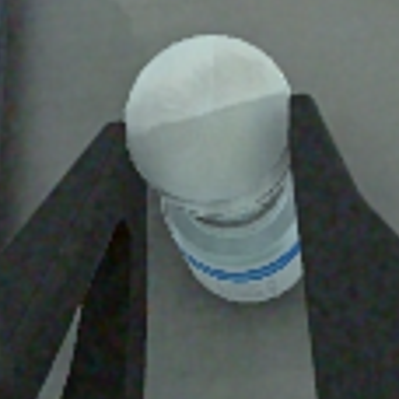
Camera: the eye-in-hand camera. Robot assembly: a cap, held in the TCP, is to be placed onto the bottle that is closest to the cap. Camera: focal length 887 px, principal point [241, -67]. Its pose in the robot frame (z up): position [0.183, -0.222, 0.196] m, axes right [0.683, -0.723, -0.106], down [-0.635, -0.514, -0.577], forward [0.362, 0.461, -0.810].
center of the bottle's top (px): [229, 170]
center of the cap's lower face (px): [218, 133]
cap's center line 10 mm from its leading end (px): [209, 118]
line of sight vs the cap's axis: 16.1°
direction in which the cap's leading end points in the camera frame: [0.12, 0.44, 0.89]
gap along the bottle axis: 17 mm
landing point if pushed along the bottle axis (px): [230, 169]
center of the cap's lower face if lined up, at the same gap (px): [218, 134]
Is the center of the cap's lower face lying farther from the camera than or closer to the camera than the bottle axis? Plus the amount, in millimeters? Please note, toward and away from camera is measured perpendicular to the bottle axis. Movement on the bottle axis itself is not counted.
0 mm
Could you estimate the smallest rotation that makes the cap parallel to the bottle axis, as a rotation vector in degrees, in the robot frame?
[-5, 7, 0]
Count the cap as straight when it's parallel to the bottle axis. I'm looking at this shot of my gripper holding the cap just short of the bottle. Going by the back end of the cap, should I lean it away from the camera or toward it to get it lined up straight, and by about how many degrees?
Away from the camera, 8.3°
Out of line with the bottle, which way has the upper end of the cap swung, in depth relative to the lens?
Toward the lens
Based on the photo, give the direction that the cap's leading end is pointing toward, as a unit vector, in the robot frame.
[0.13, 0.09, -0.99]
